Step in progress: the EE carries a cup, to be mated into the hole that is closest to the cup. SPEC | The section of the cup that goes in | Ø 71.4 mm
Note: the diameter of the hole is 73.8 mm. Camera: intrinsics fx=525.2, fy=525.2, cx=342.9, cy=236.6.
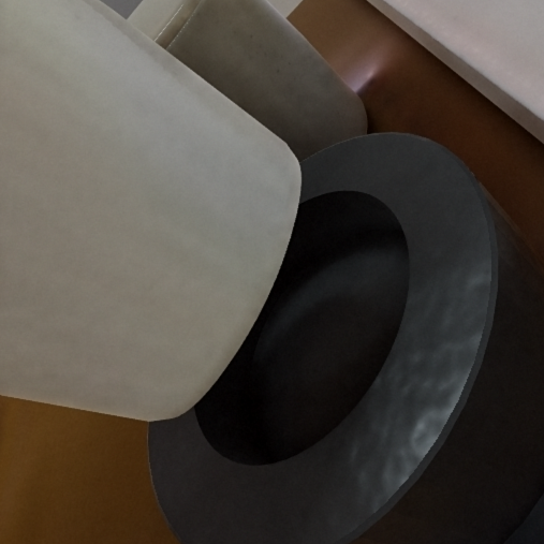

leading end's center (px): [227, 278]
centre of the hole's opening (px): [288, 311]
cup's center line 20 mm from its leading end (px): [145, 241]
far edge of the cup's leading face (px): [201, 260]
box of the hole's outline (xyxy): [192, 190, 409, 464]
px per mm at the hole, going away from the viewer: 2.3
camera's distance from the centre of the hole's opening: 13.6 cm
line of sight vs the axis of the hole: 54°
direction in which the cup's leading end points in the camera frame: [0.79, 0.44, 0.42]
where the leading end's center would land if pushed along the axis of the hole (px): [287, 313]
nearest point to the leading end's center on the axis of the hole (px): [228, 276]
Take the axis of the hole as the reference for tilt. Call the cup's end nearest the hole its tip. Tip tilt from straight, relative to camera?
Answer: 13° toward the camera.
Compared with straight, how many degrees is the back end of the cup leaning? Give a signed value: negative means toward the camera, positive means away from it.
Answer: +13°
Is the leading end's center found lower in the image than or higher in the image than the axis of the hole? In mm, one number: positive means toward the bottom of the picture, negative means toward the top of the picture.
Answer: 1
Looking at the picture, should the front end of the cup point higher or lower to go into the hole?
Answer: lower
